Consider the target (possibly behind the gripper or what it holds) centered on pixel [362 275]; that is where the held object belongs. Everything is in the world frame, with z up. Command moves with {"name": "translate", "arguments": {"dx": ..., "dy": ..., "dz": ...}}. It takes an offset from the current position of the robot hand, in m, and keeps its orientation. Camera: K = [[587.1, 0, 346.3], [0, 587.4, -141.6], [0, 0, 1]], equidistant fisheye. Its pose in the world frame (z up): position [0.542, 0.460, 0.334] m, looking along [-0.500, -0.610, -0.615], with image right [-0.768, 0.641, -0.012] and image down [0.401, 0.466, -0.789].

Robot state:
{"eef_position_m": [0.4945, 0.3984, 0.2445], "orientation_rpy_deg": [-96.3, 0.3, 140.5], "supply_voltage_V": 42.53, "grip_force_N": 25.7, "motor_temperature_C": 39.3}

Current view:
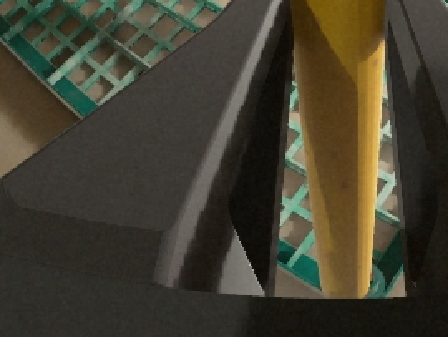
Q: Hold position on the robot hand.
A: {"name": "translate", "arguments": {"dx": 0.0000, "dy": 0.0000, "dz": 0.0000}}
